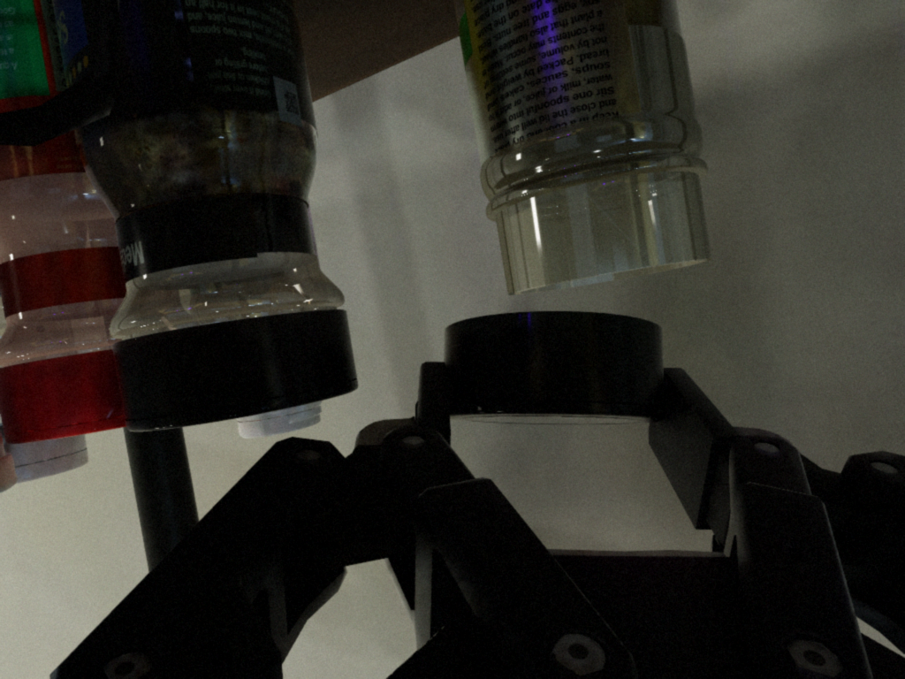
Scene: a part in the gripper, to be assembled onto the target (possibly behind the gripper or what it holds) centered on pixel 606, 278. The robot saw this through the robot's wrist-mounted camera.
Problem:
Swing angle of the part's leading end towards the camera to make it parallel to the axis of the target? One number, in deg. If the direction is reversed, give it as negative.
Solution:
12.0
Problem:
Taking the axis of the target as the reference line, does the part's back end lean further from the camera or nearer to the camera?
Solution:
Nearer
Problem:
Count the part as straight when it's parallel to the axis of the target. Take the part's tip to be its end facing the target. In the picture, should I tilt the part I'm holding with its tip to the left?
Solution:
Yes
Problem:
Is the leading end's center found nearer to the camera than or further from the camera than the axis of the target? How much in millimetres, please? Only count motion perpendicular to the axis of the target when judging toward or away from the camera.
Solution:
Hard to tell from this view: probably between 11 mm nearer and 6 mm further. A closer look or another angle would help.
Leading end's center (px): (550, 332)
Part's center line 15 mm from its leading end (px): (550, 391)
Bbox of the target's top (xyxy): [514, 260, 707, 294]
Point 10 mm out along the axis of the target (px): (612, 317)
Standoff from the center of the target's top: 11 mm
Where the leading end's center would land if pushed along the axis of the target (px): (543, 288)
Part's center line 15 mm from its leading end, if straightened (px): (560, 390)
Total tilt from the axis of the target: 14.5°
